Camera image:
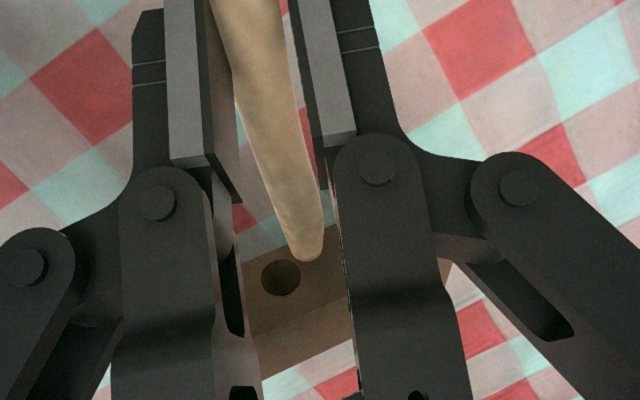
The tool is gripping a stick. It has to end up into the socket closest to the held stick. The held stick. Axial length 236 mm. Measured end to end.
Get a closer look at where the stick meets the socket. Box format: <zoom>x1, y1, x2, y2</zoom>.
<zoom>200, 140, 390, 330</zoom>
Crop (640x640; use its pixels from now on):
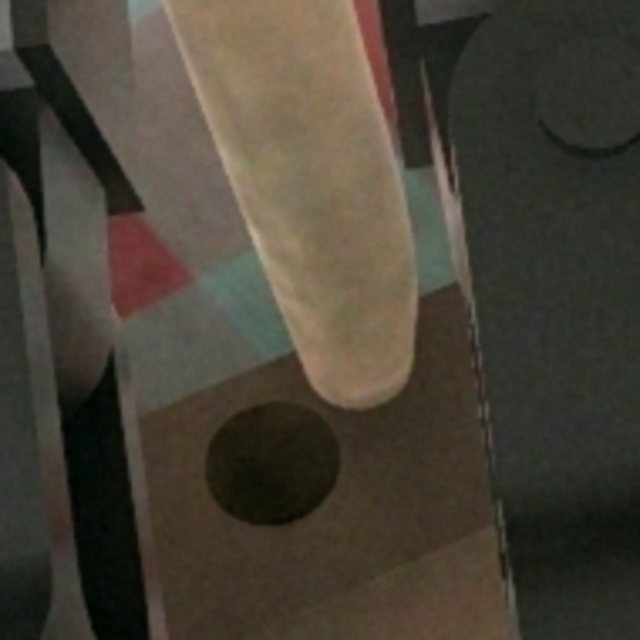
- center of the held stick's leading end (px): (359, 358)
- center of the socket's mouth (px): (272, 462)
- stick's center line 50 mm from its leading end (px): (311, 138)
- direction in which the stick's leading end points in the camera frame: [0.06, 0.47, 0.88]
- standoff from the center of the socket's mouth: 10.9 mm
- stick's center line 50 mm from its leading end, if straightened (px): (311, 102)
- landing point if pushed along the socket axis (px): (367, 401)

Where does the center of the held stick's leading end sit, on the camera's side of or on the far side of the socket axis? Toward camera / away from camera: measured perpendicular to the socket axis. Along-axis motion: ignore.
far side

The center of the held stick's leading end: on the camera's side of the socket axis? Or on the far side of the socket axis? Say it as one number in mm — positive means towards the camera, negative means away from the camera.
-4.7

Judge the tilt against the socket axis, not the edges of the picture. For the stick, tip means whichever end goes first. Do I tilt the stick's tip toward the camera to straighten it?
Yes.

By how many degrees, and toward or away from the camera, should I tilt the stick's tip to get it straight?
4.3 degrees, toward the camera.
